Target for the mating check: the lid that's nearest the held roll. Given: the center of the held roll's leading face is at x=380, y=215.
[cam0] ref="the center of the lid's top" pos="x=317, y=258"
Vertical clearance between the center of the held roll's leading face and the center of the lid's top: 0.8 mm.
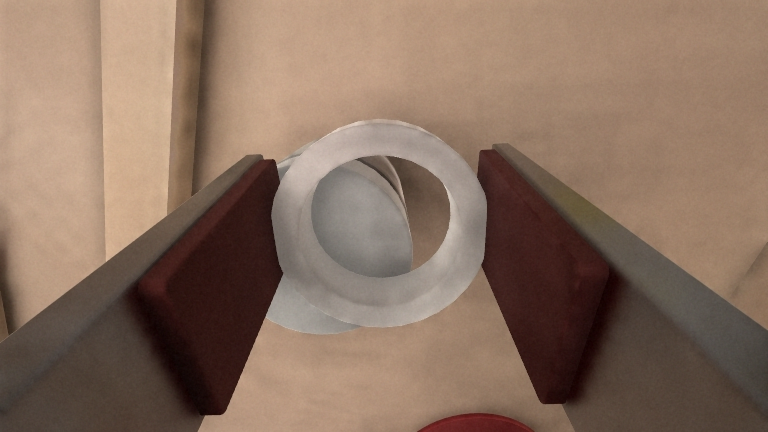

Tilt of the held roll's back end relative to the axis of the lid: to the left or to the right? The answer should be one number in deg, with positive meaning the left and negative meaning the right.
0

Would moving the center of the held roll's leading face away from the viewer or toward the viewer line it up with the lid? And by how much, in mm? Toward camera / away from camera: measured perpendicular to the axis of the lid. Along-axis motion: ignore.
15.3 mm away

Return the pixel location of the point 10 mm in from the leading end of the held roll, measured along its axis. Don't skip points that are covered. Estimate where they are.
x=380, y=231

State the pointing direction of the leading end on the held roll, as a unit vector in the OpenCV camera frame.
[0.00, -0.34, 0.94]

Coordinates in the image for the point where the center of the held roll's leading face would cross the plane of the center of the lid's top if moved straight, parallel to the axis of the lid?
x=380, y=214

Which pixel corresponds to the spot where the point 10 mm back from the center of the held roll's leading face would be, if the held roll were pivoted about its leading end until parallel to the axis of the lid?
x=380, y=231
